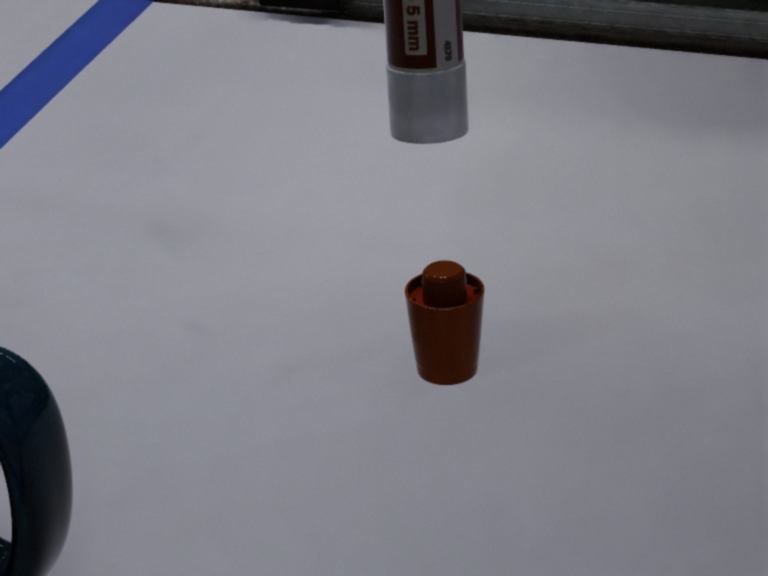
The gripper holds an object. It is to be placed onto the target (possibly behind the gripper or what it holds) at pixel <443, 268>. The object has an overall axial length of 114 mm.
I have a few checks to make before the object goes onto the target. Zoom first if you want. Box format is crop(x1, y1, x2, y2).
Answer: crop(160, 0, 580, 420)
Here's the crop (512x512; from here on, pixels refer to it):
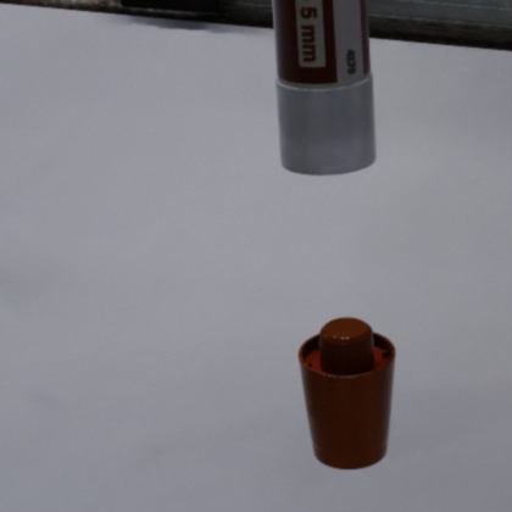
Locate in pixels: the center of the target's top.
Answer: (346, 327)
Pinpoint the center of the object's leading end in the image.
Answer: (328, 161)
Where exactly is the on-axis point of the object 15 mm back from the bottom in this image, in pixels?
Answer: (324, 83)
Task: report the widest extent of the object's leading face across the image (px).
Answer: 96
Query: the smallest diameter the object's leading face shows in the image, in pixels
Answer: 29
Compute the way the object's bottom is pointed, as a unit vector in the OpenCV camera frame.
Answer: [0.06, 0.93, 0.36]
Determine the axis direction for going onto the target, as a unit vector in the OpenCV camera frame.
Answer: [0.04, 0.86, 0.50]
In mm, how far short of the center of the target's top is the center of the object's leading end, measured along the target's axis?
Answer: 36.1 mm
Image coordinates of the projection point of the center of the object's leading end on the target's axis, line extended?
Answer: (339, 159)
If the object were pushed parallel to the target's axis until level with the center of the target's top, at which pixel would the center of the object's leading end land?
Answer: (335, 329)
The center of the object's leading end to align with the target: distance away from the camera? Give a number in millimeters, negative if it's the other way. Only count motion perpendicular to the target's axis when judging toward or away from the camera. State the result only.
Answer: 0.4
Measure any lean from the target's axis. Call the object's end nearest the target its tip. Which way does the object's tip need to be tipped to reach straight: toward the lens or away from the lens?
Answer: Away from the lens, by 9°.
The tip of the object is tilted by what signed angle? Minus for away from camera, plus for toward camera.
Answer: +9°
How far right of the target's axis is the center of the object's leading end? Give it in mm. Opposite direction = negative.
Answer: -2.1
